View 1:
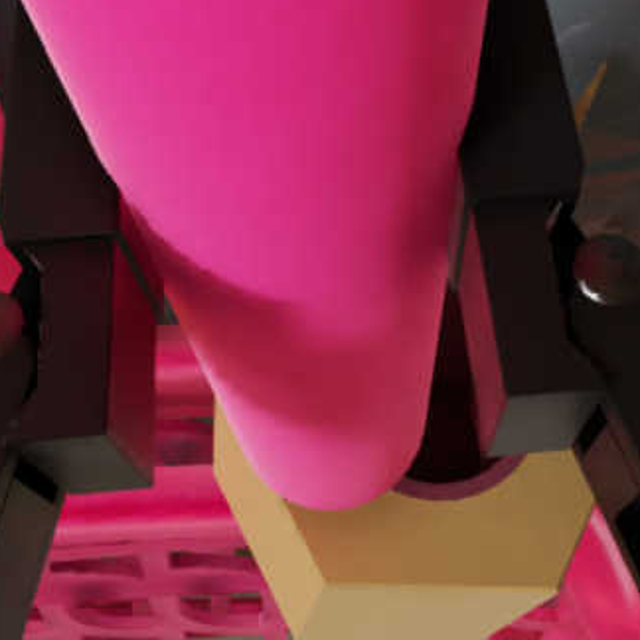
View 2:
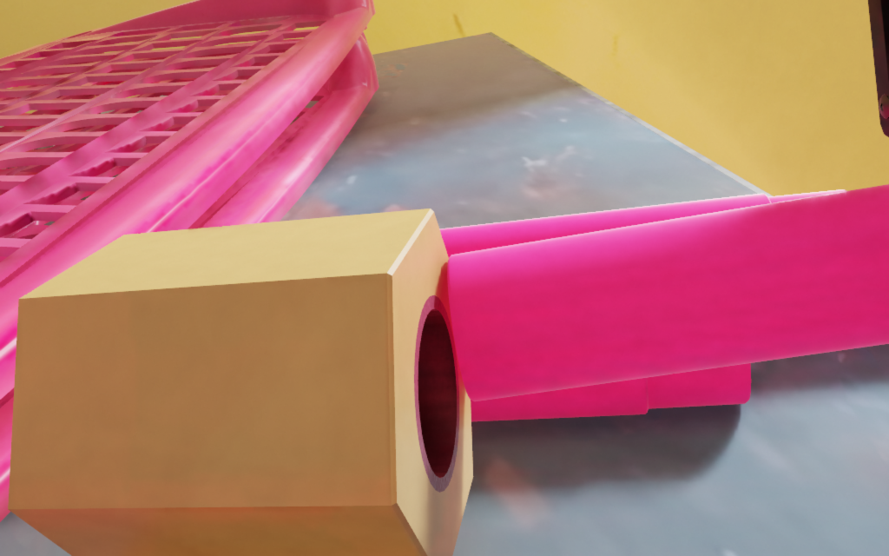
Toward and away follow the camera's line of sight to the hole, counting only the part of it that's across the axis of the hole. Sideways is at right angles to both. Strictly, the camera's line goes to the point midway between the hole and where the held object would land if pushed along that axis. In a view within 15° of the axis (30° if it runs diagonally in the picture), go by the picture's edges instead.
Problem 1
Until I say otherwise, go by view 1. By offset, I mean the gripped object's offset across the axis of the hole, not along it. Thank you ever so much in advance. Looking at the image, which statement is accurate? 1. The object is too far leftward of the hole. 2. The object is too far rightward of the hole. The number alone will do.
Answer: 1

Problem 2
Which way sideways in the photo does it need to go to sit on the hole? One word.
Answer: right

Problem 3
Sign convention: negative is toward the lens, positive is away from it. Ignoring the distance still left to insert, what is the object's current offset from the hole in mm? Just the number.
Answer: -10.1

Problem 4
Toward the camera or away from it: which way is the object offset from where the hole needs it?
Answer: Toward

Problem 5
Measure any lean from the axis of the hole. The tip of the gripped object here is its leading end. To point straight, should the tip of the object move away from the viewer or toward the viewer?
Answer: toward

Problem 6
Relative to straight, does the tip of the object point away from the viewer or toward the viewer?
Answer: away

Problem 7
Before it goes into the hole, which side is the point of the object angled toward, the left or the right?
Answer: It's angled toward the right.

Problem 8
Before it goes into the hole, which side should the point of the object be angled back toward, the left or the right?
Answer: It should be angled back toward the left.
